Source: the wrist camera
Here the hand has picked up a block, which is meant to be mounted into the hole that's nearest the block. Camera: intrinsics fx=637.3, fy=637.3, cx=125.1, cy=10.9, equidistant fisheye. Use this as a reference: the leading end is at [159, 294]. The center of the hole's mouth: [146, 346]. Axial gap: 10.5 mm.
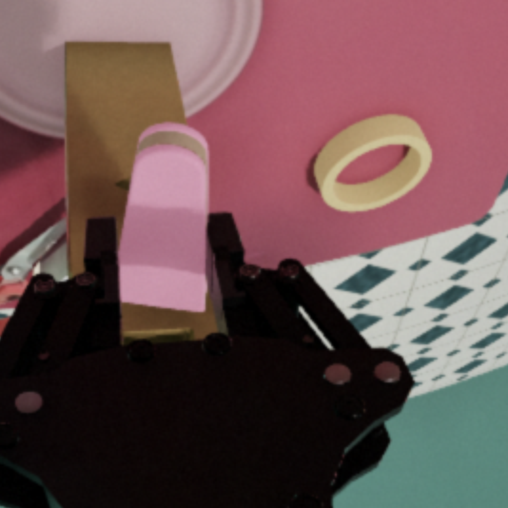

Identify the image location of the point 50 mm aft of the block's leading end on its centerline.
[168, 211]

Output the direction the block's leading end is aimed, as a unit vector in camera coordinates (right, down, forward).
[-0.01, 0.78, 0.62]

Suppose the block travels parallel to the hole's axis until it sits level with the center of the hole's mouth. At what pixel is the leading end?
[155, 309]

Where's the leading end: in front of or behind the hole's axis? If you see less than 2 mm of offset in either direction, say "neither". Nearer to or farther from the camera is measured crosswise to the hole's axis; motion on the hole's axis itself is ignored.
Behind

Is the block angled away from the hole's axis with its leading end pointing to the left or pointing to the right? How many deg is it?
Right, 3 degrees

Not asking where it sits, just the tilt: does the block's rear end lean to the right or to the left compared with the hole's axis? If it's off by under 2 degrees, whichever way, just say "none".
Left

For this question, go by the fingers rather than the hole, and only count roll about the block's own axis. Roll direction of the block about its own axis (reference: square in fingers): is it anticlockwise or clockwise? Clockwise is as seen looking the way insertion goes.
Clockwise

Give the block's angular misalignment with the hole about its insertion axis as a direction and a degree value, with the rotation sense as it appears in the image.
clockwise 14 deg

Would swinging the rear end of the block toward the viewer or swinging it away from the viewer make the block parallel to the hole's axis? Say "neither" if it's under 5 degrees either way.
neither

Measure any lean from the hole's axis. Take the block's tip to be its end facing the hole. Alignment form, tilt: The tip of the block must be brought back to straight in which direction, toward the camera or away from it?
The tip must be brought back 3° toward the camera.
